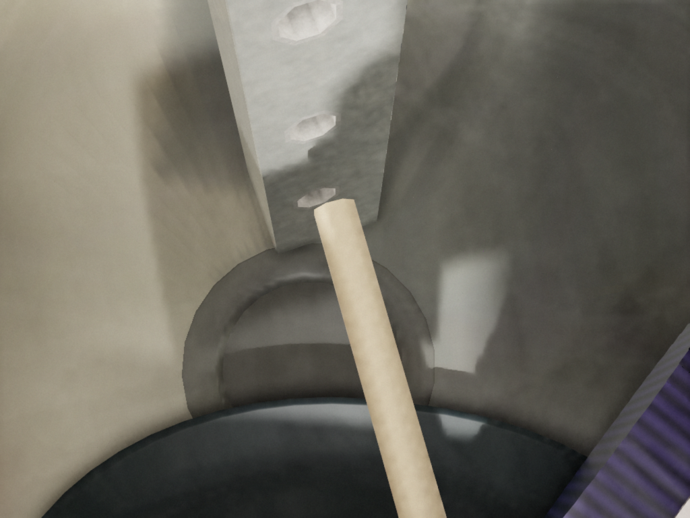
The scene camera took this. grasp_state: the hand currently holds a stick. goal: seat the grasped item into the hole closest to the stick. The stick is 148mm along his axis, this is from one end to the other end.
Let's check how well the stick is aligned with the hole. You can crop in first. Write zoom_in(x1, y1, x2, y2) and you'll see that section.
zoom_in(120, 40, 430, 350)
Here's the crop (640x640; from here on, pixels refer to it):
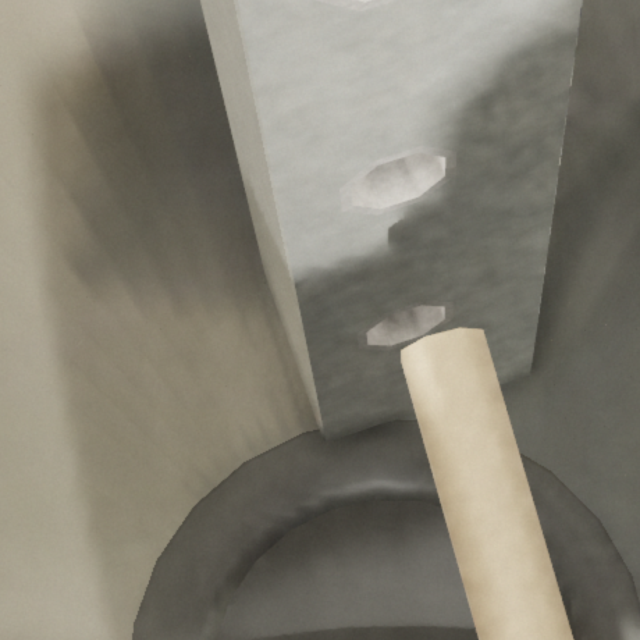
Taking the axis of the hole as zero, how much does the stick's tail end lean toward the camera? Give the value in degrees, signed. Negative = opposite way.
-3
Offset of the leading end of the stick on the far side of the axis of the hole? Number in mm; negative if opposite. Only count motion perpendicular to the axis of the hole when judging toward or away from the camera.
-4.2
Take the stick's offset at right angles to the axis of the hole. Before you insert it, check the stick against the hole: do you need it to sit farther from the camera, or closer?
Farther
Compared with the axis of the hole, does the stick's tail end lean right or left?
Left
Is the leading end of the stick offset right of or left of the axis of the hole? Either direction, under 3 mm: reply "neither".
neither
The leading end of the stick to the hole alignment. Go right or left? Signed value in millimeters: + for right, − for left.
2.2
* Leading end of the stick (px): x=441, y=345
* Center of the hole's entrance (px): x=398, y=181
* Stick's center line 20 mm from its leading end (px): x=486, y=502
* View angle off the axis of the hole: 65°
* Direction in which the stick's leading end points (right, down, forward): [-0.27, -0.94, 0.23]
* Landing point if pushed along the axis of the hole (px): x=377, y=174
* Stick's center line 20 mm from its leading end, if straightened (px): x=498, y=496
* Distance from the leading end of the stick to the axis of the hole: 4.8 mm
